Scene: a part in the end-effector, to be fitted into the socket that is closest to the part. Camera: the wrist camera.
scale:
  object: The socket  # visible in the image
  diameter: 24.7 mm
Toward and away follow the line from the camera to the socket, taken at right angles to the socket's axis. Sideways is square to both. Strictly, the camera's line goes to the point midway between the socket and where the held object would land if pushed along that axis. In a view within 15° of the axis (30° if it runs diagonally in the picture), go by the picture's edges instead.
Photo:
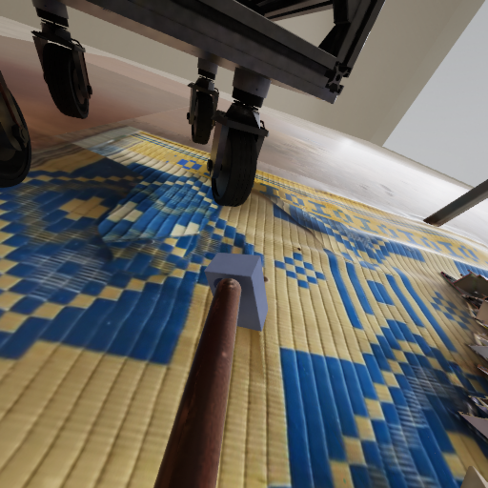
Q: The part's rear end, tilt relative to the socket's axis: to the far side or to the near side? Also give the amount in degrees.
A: 13 degrees to the near side

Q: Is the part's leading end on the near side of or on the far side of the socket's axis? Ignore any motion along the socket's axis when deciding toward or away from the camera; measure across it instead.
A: Near side

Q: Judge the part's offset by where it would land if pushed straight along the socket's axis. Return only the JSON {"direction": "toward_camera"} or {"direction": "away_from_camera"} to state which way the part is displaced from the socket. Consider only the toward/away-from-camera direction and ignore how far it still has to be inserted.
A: {"direction": "toward_camera"}

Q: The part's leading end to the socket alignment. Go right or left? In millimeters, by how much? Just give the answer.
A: 3.2 mm left

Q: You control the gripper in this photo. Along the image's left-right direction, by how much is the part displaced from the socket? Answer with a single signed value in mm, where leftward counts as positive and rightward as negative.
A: -3.2 mm

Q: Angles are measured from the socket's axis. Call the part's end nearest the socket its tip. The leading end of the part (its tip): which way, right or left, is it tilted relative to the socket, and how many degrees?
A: Left, 11°

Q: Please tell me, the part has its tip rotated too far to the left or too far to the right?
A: Too far to the left.
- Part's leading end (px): (229, 287)
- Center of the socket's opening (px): (225, 287)
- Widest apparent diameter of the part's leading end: 24 px
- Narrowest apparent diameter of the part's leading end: 18 px
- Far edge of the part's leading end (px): (225, 295)
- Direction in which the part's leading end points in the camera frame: [0.08, -0.45, 0.89]
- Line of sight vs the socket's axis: 54 degrees
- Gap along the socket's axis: 10.2 mm
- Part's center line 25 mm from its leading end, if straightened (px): (216, 310)
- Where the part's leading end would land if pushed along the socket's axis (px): (233, 279)
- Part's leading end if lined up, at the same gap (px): (220, 295)
